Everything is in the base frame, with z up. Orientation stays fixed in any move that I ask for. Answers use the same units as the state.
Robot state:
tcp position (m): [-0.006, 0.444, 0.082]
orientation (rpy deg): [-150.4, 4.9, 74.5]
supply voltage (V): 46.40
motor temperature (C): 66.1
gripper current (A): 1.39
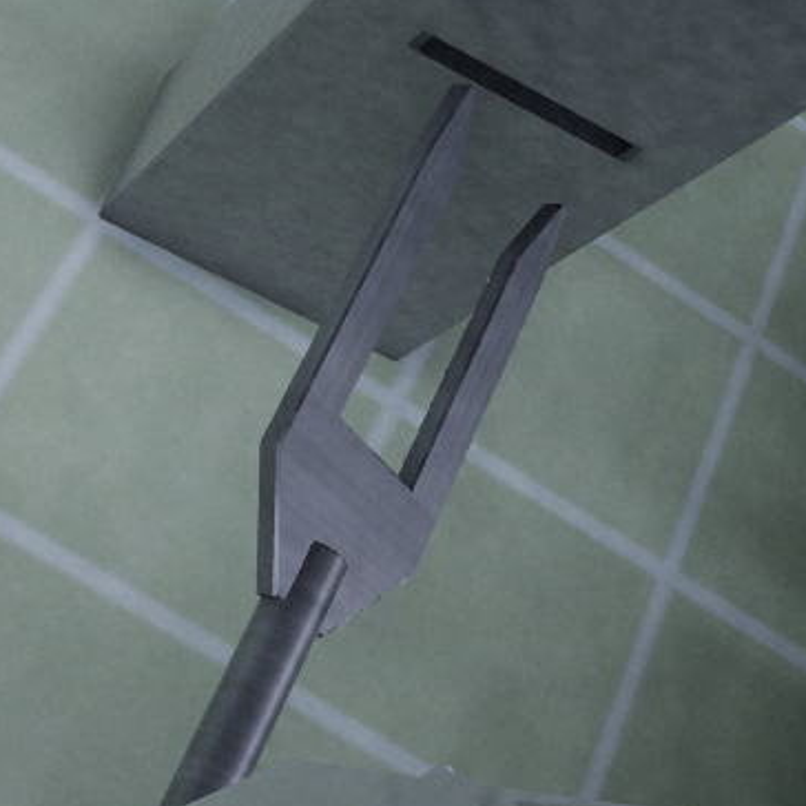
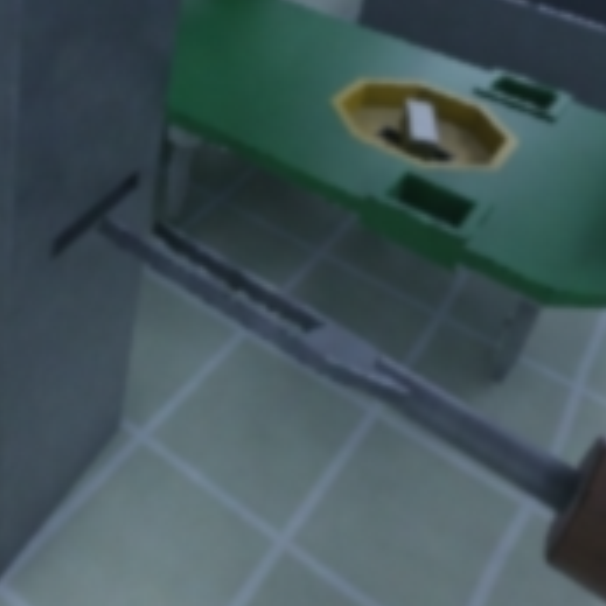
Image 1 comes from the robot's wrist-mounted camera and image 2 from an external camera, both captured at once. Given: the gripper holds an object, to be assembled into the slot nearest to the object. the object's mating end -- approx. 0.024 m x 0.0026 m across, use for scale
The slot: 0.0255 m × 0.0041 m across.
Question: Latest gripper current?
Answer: 1.39 A
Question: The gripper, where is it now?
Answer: [-0.006, 0.444, 0.082]
